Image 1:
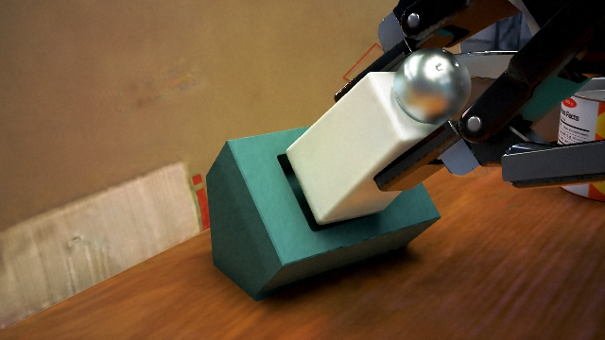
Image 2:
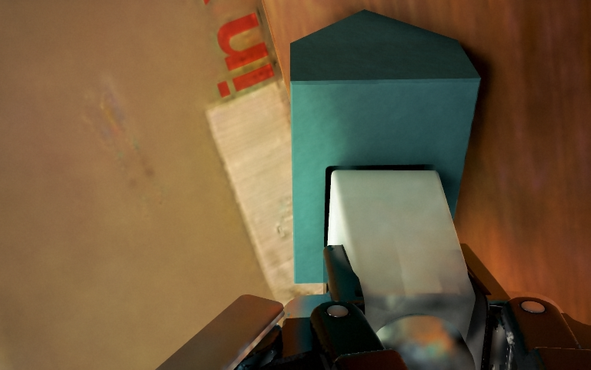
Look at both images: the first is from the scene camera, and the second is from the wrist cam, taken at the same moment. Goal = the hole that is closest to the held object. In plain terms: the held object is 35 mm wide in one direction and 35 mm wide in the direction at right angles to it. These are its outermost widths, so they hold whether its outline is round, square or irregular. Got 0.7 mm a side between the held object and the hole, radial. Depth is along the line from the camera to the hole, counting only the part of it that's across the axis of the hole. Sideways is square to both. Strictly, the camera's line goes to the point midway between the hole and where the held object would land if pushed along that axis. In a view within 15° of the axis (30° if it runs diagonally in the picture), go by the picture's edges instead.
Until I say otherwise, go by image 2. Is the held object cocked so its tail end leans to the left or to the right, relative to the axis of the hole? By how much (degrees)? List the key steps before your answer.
Leading end at [380, 213]
50 mm back along its center line: [406, 318]
If it were straight, that would be at [403, 329]
The difference has a component of 4.9 px to the right
At about 3.76 px/mm, that's 4.9 / 3.76 = 1.3 mm
Its tail end leans asin(1.3 / 50) = 1° that way, so its leading end points to the left
Answer: right, 1°

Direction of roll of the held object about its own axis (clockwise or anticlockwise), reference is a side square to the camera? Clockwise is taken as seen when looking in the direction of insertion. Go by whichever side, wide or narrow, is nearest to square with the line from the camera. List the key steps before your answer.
Across its leading end, its midline runs from [328, 213] to [431, 213]
Square to the camera, that would run from [330, 225] to [430, 200]
So it's rolled about 17° clockwise
Answer: clockwise

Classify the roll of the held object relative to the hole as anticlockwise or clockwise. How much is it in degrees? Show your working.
Across its leading end, its midline runs from [328, 213] to [431, 213]
Matched to the hole, that would run from [328, 214] to [431, 212]
So it's rolled about 2° clockwise
Answer: clockwise, 2°

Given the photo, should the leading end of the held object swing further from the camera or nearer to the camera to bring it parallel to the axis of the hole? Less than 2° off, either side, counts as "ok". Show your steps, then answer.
Leading end at [380, 213]
50 mm back along its center line: [406, 318]
If it were straight, that would be at [403, 329]
The difference has a component of 9.4 px nearer to the camera
At about 2.46 px/mm, that's 9.4 / 2.46 = 3.8 mm
Its tail end leans asin(3.8 / 50) = 4° that way, so its leading end points further from the camera
Answer: nearer
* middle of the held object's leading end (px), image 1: [333, 182]
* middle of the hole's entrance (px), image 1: [329, 184]
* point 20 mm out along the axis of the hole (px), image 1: [351, 160]
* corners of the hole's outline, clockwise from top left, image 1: [275, 155], [344, 141], [381, 213], [312, 232]
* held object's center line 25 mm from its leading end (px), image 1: [365, 150]
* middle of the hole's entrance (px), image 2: [377, 208]
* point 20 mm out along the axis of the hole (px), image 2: [385, 248]
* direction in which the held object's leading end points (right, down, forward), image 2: [-0.02, -0.52, 0.86]
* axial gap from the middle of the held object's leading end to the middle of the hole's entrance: 2.7 mm
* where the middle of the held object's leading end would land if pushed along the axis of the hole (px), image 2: [379, 208]
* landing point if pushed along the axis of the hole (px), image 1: [330, 185]

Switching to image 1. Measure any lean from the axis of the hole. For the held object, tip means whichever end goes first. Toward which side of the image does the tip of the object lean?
Left

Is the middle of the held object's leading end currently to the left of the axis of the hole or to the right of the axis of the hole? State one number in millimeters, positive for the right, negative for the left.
0.6
